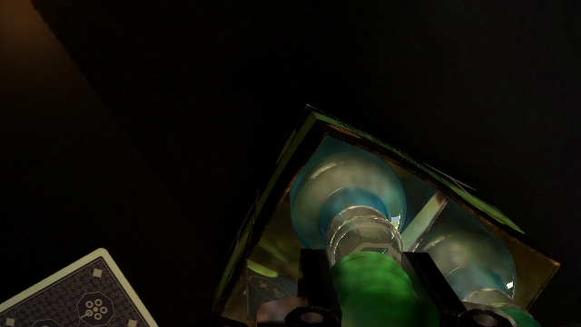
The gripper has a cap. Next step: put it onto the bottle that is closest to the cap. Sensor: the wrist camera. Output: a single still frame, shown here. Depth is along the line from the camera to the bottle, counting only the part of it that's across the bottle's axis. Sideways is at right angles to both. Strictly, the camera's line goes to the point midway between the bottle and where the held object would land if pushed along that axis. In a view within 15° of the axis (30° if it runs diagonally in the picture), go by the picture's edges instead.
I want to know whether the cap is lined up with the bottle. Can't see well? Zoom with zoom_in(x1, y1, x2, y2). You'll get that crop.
zoom_in(280, 157, 450, 327)
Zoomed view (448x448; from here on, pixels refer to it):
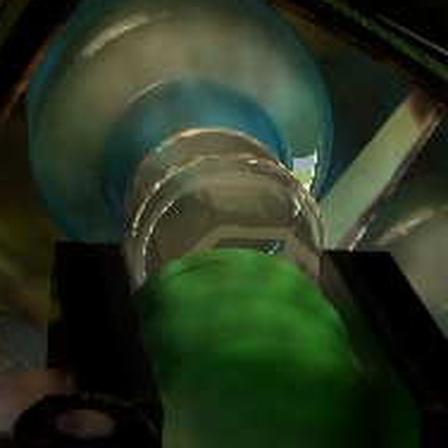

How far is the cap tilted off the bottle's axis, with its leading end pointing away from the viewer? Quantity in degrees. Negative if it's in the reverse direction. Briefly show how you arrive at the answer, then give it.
Leading end at (223,352)
10 mm back along its center line: (239,400)
If it were straight, that would be at (237,393)
The difference has a component of 7.7 px away from the viewer
At about 9.01 px/mm, that's 7.7 / 9.01 = 0.9 mm
Its rear end leans asin(0.9 / 10) = 5° that way, so its leading end points toward the viewer
So: -5
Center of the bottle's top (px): (247,306)
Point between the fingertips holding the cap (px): (215,327)
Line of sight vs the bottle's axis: 25°
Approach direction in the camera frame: [-0.02, -0.21, 0.98]
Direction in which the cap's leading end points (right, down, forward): [-0.04, -0.29, 0.96]
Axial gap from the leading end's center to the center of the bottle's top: 9.7 mm
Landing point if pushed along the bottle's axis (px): (211,315)
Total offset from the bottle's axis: 4.2 mm
